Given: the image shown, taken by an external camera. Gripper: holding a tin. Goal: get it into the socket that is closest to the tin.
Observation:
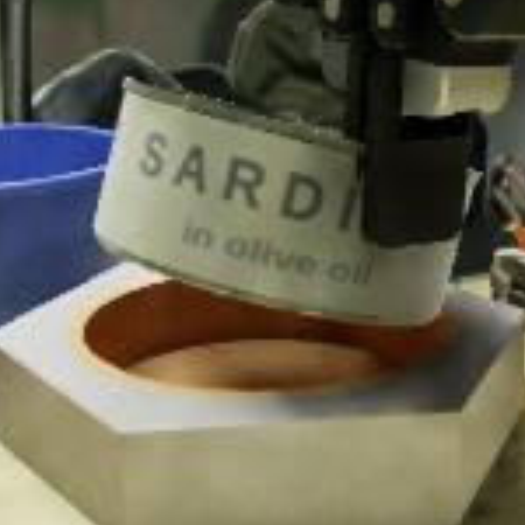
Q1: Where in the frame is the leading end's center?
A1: [265, 274]

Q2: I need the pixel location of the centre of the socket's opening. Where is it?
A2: [262, 321]

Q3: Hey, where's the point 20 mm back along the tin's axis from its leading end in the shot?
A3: [287, 188]

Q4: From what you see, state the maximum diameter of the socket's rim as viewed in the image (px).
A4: 360 px

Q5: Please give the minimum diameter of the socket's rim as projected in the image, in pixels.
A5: 121 px

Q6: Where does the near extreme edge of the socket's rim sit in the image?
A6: [263, 391]

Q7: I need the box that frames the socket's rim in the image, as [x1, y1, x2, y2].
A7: [82, 269, 441, 391]

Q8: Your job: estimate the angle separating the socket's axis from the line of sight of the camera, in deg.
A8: 71°

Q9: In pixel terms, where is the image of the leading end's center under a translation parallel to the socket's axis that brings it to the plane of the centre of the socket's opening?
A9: [266, 320]

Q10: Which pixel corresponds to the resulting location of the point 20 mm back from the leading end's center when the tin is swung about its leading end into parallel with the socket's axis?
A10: [265, 188]

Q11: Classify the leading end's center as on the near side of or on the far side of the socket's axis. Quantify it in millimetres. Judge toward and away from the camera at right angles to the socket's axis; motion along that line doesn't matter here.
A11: Unclear from this view: somewhere between 5 mm to the near side and 6 mm to the far side. A closer look or another angle would help.

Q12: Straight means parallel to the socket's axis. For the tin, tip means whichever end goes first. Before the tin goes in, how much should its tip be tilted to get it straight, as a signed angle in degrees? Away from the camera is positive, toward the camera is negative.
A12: +8°

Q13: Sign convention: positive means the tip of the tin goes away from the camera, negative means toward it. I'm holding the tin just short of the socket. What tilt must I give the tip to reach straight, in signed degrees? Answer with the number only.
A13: 8

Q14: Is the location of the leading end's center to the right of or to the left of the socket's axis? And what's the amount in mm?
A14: right, 1 mm

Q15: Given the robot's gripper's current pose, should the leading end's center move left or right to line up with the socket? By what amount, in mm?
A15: left, 1 mm

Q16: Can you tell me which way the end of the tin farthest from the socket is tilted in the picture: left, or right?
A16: Right
